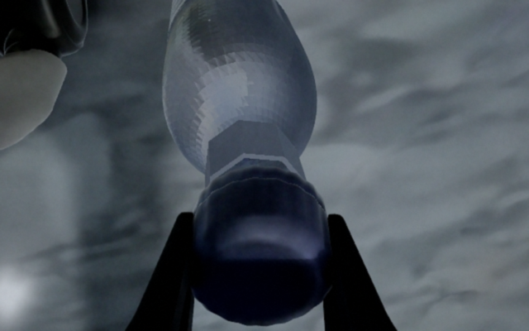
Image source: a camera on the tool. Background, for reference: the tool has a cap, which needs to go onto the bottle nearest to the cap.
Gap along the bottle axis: 12.5 mm
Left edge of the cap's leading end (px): [196, 221]

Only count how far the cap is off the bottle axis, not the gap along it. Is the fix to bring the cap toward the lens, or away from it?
Away from the lens, 2.9 mm.
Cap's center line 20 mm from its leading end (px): [260, 271]

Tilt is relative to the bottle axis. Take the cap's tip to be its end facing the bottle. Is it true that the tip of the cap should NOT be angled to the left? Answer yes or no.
no

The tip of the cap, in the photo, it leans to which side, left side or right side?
right
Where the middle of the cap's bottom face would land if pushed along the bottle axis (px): [255, 189]
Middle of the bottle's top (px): [256, 197]
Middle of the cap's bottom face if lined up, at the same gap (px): [261, 223]

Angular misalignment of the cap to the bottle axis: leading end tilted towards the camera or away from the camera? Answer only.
Towards

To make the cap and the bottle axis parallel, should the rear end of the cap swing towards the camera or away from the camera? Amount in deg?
Towards, 5 degrees
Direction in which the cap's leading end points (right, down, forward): [-0.02, -0.58, 0.81]
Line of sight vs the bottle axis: 34 degrees
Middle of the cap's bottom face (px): [259, 214]
